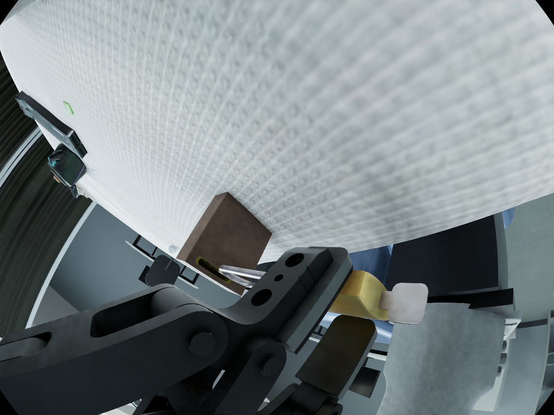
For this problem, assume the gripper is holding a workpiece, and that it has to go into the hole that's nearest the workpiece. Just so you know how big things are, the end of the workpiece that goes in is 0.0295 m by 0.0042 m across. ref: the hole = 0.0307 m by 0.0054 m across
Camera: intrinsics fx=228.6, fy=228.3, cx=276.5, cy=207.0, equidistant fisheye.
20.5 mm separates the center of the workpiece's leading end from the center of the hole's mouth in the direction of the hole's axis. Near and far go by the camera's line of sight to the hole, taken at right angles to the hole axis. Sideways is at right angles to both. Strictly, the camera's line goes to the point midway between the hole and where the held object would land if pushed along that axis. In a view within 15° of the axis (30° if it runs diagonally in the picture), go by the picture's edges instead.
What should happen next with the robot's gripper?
It's lined up and straight, so push it straight in.

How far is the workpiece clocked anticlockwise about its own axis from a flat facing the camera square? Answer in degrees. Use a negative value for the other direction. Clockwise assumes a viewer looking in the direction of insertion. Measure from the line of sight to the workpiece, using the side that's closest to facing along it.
-14.9

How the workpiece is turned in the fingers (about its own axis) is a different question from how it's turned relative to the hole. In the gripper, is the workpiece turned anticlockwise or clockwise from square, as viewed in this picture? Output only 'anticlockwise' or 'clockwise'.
anticlockwise
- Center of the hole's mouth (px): [214, 270]
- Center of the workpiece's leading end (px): [227, 274]
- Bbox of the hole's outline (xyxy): [198, 258, 229, 281]
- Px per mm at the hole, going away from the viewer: 1.2
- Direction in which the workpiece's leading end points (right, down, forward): [-0.69, 0.11, 0.71]
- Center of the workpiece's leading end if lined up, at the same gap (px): [227, 274]
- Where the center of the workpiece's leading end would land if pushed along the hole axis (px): [214, 270]
